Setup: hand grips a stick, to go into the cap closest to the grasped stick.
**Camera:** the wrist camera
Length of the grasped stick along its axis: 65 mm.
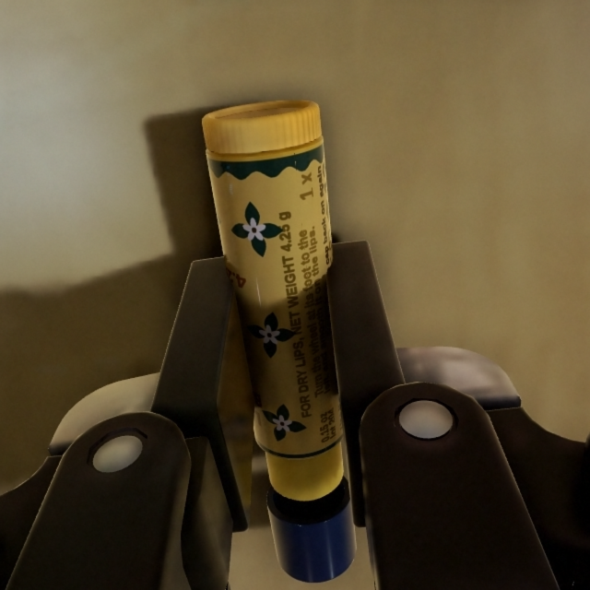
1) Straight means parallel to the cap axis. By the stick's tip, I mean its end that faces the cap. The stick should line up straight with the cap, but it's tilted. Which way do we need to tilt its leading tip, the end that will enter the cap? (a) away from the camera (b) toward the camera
b

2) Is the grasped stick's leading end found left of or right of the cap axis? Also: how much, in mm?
0.1 mm right

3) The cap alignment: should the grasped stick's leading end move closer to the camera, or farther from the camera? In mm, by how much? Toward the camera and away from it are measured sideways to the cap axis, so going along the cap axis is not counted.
0.5 mm farther

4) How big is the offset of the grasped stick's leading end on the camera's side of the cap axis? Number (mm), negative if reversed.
0.5

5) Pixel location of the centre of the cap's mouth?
(308, 493)

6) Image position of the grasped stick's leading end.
(307, 478)

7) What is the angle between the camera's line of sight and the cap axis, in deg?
49

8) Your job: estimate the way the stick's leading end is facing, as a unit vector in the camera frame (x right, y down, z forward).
[0.11, 0.90, 0.43]

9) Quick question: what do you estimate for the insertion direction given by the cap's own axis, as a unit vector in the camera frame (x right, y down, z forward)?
[0.12, 0.92, 0.37]

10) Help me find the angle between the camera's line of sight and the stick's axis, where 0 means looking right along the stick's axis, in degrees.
46

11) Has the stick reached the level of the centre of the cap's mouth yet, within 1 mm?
no

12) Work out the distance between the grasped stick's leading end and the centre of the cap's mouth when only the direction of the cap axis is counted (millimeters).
3.7

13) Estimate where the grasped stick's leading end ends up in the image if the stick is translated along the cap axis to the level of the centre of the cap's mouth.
(309, 494)

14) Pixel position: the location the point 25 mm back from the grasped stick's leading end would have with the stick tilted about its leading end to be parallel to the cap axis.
(290, 358)
